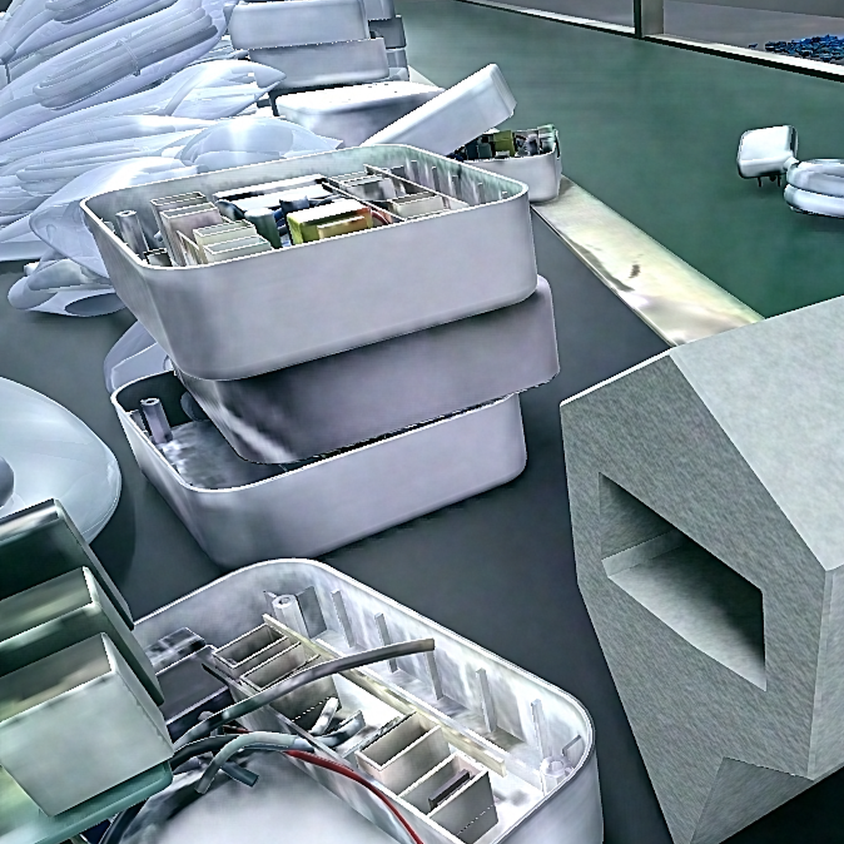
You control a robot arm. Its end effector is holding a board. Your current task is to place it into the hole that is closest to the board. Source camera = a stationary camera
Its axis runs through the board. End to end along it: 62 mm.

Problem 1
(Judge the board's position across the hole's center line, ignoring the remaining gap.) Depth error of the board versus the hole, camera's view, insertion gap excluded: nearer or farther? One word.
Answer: nearer
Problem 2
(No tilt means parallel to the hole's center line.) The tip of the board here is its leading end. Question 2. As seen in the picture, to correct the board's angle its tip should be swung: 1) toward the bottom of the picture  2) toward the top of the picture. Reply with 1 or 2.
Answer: 1
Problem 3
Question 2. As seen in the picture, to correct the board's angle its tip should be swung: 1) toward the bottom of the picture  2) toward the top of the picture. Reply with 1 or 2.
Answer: 1
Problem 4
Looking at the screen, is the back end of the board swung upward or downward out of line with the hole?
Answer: downward
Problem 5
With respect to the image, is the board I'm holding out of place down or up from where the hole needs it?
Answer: up
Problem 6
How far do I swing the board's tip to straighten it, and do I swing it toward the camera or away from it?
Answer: 6°, away from the camera
